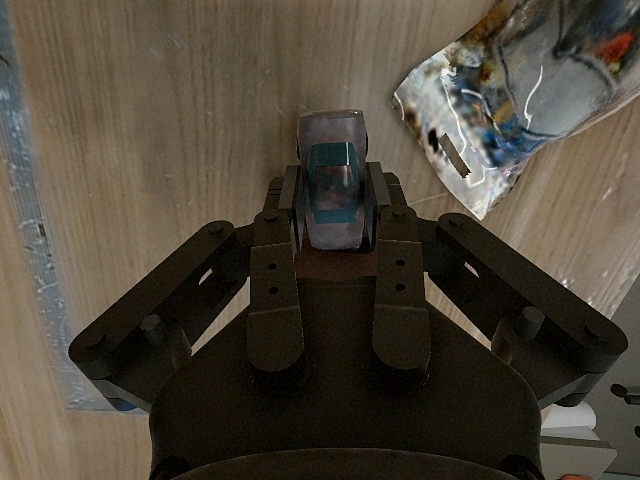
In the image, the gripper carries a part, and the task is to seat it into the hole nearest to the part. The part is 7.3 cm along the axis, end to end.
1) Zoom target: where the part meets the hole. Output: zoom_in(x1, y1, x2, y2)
zoom_in(250, 50, 500, 300)
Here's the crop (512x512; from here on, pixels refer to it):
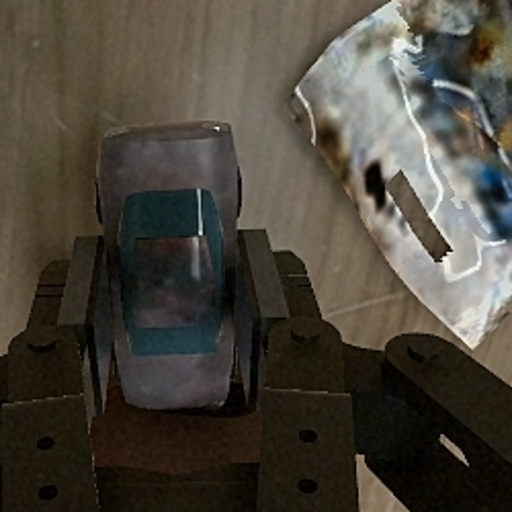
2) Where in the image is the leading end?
x=176, y=406
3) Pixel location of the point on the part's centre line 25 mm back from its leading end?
x=173, y=326
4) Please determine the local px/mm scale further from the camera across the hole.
2.5
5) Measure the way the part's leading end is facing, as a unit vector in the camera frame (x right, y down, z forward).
[0.06, 0.76, 0.64]
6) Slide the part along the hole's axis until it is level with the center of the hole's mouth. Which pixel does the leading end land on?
x=175, y=411
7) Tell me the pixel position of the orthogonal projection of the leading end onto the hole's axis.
x=195, y=392
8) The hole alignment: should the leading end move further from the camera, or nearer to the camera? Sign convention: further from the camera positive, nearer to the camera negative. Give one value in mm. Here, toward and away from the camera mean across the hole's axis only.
6.7
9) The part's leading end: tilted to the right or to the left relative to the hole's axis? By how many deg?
9 deg right
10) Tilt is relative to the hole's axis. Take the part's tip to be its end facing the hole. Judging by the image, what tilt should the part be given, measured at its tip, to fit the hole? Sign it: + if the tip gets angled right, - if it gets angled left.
-9°
